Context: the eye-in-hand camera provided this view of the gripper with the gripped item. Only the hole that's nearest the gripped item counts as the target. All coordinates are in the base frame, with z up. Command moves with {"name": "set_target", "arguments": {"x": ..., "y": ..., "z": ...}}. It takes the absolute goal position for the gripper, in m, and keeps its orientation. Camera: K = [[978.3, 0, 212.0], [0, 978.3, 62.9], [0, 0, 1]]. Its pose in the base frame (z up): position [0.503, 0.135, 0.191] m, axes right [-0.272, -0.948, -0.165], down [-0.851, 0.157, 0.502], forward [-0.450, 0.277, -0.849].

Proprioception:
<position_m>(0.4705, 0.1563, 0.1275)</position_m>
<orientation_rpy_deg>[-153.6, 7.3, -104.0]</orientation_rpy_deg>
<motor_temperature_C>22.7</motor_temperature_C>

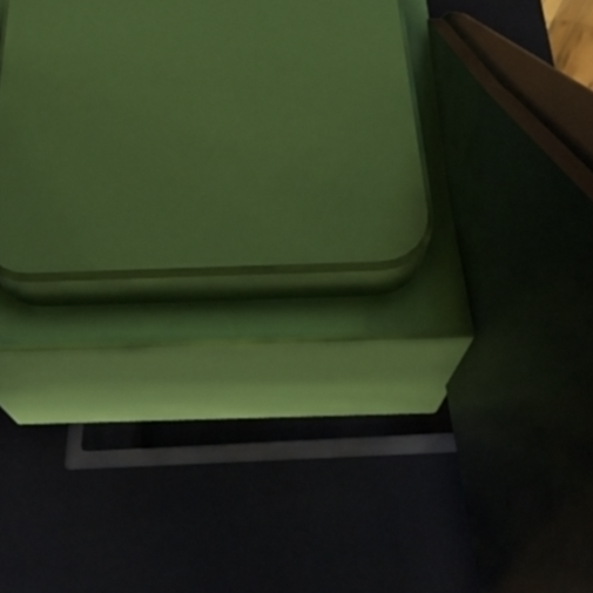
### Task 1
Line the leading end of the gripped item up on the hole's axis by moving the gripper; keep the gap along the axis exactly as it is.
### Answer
{"name": "set_target", "arguments": {"x": 0.4721, "y": 0.1573, "z": 0.1243}}
